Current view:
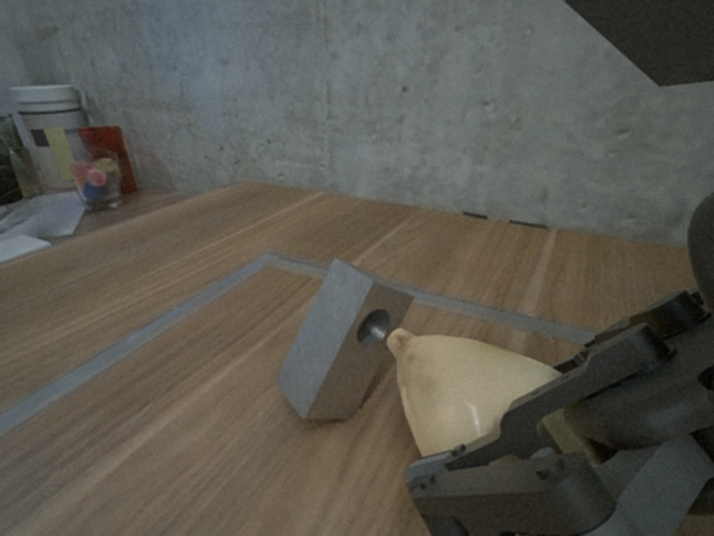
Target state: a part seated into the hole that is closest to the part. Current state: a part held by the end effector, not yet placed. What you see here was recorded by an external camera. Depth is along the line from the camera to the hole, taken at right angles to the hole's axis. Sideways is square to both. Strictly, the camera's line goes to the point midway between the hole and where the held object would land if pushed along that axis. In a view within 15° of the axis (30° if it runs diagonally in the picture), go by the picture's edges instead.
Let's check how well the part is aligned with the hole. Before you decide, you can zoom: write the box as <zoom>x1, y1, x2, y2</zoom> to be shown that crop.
<zoom>330, 280, 570, 520</zoom>
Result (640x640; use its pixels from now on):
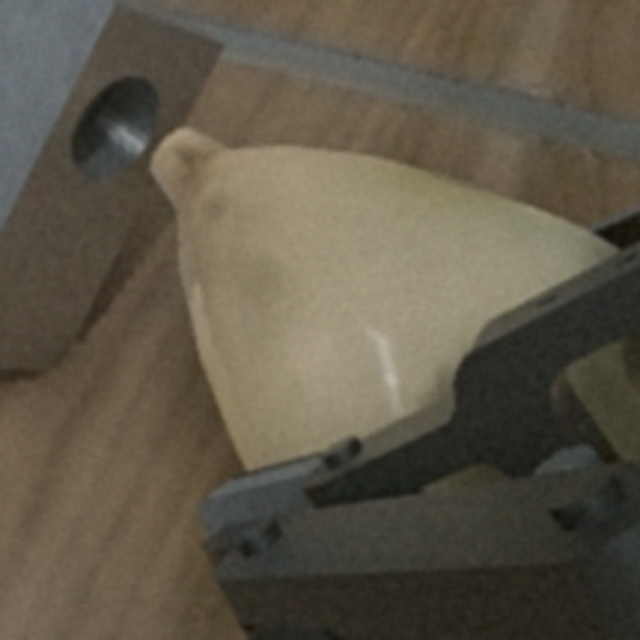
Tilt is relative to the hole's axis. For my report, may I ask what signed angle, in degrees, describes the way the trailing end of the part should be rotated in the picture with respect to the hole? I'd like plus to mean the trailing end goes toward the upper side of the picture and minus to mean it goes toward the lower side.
+5°
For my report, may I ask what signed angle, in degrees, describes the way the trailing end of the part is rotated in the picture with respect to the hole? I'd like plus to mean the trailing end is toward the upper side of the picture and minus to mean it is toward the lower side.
-5°
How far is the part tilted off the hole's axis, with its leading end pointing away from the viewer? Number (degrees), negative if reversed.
-6
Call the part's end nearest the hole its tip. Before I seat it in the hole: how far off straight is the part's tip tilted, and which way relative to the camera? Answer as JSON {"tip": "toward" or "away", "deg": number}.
{"tip": "toward", "deg": 6}
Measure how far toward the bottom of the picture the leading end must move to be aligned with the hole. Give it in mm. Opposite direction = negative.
3
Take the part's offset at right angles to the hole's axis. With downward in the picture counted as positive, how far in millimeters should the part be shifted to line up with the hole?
+3 mm
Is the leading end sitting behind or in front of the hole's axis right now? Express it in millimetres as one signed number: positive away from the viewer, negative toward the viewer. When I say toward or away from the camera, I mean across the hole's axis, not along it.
2
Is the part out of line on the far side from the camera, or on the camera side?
On the far side from the camera, 2 mm.
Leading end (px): (170, 149)
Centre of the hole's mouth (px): (116, 127)
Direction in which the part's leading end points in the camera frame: [-0.59, -0.48, 0.64]
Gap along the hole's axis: 12 mm
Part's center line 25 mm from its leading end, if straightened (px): (262, 217)
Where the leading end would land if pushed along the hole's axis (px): (131, 120)
